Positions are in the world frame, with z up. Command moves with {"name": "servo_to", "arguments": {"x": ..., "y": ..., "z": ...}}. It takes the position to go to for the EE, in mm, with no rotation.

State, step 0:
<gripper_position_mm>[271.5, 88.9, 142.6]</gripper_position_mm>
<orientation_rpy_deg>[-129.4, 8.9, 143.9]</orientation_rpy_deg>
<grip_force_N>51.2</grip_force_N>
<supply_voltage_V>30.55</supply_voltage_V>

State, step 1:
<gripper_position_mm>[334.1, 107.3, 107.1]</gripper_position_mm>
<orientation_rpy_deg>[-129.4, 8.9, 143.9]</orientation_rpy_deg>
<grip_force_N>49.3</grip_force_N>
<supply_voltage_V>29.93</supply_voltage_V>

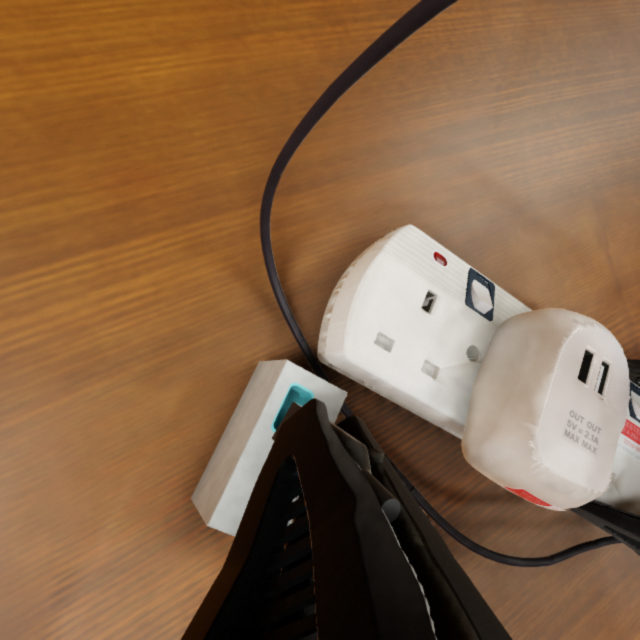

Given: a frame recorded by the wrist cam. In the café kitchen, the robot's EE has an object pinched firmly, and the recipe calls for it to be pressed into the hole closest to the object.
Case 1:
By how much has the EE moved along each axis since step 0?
[62.6, 18.4, -35.5]
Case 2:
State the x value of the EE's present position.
334.1 mm
